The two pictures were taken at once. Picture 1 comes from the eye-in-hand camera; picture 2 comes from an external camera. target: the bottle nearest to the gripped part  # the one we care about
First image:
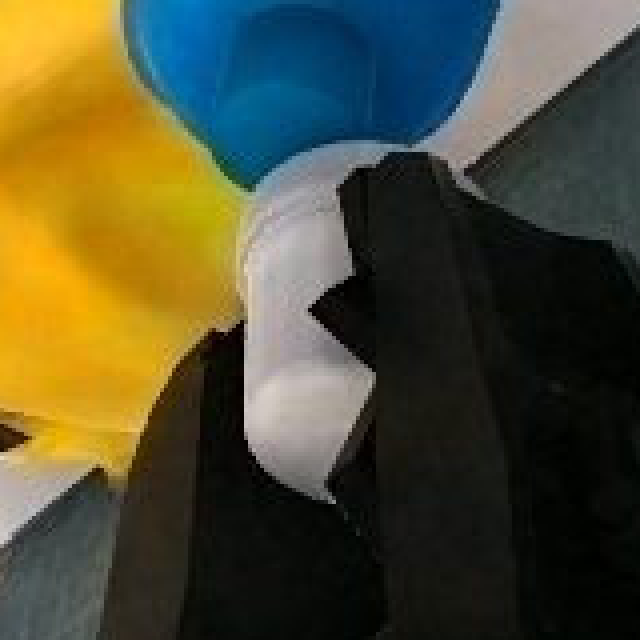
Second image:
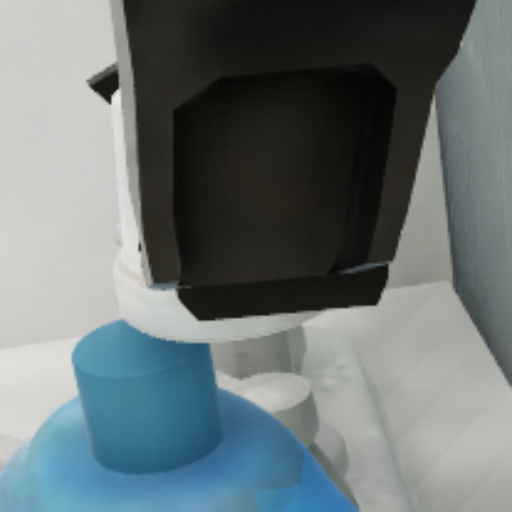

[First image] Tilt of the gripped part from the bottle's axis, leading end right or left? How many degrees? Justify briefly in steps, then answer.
Leading end at (370, 237)
20 mm back along its center line: (357, 400)
If it were straight, that would be at (353, 401)
The difference has a component of 3.7 px right
At about 11.63 px/mm, that's 3.7 / 11.63 = 0.3 mm
Its tail end leans asin(0.3 / 20) = 1° that way, so its leading end points left
Answer: Left, 1°
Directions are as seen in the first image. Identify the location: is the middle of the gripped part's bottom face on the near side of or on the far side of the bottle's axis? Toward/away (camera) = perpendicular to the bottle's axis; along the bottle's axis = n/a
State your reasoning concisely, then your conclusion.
The first image: leading end at (370, 237), bottle at (286, 145)
The second image: leading end at (233, 294), bottle at (138, 340)
Let g be the gap along the axis, d the offset away from the first image's camera, and s the offset to the right in the first image
s ≈ 9.0 mm
In the first image it looks 7.3 mm out along the axis: 0.66 g + 0.75 d - 0.03 s = 7.3
In the second image it looks 3.0 mm out along the axis: 0.91 g - 0.36 d + 0.21 s = 3.0
Solving: g = 3.9 mm, d = 6.7 mm
Answer: Far side
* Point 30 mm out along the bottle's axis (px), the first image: (245, 389)
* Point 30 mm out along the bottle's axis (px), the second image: (87, 80)
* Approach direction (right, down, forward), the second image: [0.20, 0.93, 0.32]
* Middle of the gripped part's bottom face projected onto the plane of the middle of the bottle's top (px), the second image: (239, 327)
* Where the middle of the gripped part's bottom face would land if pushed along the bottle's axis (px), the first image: (372, 209)
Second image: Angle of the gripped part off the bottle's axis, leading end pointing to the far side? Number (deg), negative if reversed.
-1
